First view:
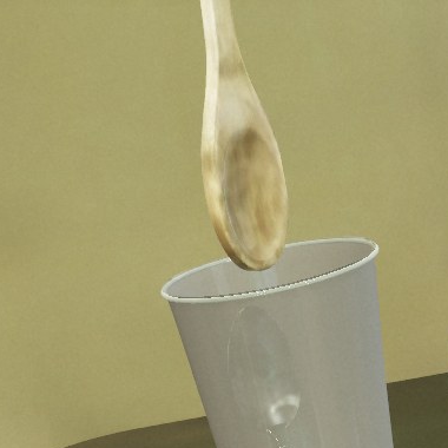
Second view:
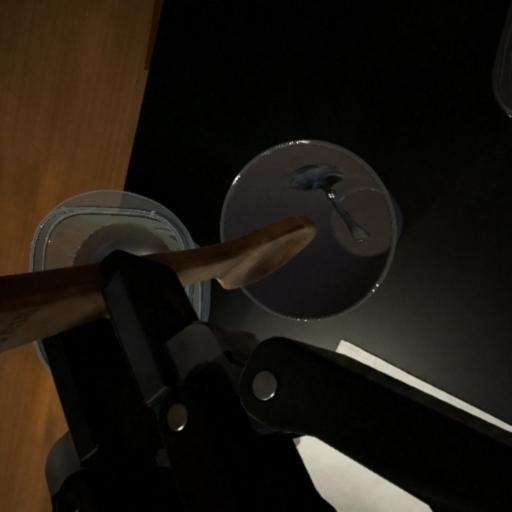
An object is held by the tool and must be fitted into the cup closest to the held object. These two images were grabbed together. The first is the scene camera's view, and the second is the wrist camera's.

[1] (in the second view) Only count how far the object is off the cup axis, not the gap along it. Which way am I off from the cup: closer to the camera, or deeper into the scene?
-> Deeper into the scene.

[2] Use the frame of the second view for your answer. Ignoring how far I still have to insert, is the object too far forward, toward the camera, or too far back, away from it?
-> It's too far back.

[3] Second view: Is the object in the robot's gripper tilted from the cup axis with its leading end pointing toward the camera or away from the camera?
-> away

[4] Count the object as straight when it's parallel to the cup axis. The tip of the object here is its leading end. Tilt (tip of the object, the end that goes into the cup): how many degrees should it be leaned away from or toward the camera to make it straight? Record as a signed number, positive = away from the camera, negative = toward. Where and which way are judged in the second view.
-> -4°
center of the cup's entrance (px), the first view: (268, 266)
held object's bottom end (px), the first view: (260, 270)
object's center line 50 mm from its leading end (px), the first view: (244, 157)
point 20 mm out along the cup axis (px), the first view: (259, 222)
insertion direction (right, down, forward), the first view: [0.20, 0.96, 0.21]
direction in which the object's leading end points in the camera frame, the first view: [0.14, 0.97, 0.19]
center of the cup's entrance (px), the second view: (302, 231)
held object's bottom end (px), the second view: (292, 249)
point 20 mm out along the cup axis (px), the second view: (290, 233)
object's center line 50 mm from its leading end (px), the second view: (264, 256)
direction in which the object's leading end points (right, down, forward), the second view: [0.31, -0.07, 0.95]
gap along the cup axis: 1.1 mm
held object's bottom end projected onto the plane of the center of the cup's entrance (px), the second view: (293, 249)
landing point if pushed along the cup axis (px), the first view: (261, 272)

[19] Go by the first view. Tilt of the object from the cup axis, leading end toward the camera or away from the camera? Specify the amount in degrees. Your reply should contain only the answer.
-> toward, 1 degree
